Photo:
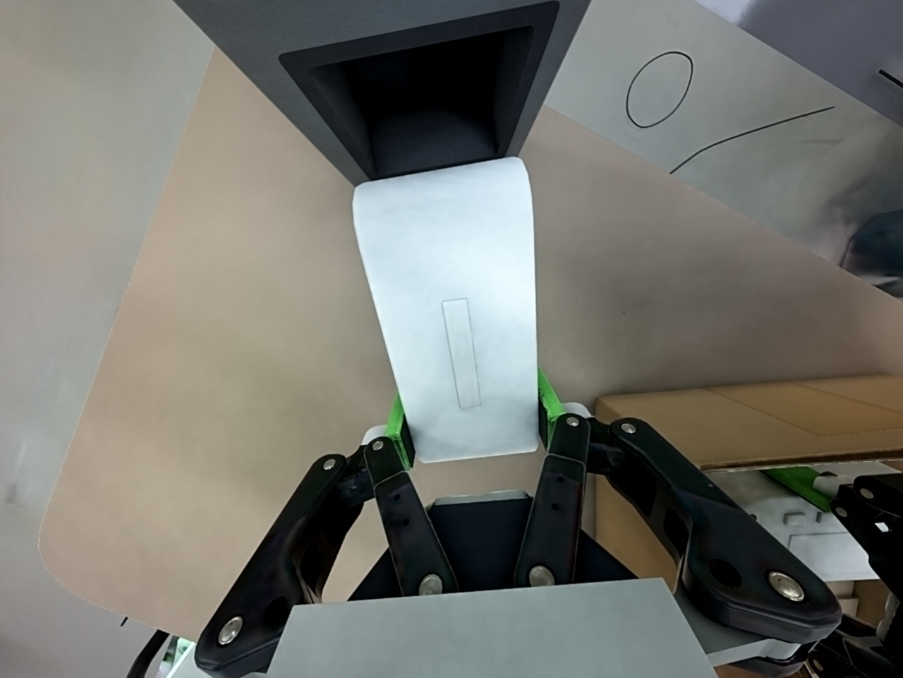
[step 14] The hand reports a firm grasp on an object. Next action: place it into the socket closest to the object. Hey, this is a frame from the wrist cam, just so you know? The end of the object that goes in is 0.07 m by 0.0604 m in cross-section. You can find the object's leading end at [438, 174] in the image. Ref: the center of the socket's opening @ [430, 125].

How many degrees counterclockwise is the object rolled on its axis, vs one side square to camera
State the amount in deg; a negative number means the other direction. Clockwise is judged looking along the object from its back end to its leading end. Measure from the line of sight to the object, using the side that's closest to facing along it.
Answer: 2
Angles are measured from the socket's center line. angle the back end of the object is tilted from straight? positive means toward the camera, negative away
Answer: -15°
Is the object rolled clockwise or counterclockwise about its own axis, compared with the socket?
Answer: counterclockwise
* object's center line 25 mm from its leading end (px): [447, 237]
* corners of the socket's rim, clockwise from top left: [304, 68], [537, 23], [497, 155], [377, 176]
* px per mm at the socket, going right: 2.5
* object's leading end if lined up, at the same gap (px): [437, 173]
